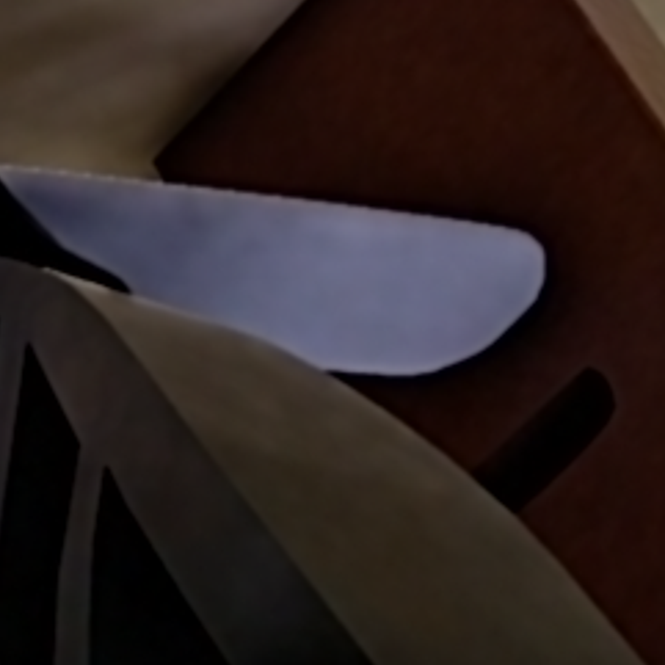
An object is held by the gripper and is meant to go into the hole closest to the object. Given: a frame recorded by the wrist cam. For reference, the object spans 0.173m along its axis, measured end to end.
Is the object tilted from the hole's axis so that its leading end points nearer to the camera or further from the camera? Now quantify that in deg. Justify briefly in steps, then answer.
If it were straight, the object would be seen about 37° from end-on
It's seen about 32° from end-on
Its back end leans 37 - 32 = 5° nearer to the camera, so its leading end points further from the camera
Answer: further, 5°
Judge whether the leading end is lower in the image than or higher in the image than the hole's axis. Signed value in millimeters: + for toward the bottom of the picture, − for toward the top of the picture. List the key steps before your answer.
Leading end at (507, 317), hole at (525, 463)
Gap along the axis ≈ 2.3 mm
Pushed straight in, it lands at (520, 321)
Its miss has a component of 136.1 px toward the top of the picture
Scale that way ≈ 10.1 px/mm
Offset = 136.1 / 10.1 = 13.5 mm
Answer: -13.5
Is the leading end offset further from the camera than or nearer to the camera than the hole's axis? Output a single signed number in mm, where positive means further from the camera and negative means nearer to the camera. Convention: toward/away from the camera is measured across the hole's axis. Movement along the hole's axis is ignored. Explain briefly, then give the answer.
Leading end at (507, 317), hole at (525, 463)
Gap along the axis ≈ 2.3 mm
Pushed straight in, it lands at (520, 321)
Its miss has a component of 41.5 px further from the camera
Scale that way ≈ 8.21 px/mm
Offset = 41.5 / 8.21 = 5.1 mm
Answer: +5.1
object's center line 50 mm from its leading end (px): (164, 261)
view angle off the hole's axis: 35°
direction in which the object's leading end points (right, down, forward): [0.48, 0.08, 0.87]
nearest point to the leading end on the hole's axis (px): (512, 460)
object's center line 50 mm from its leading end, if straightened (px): (142, 201)
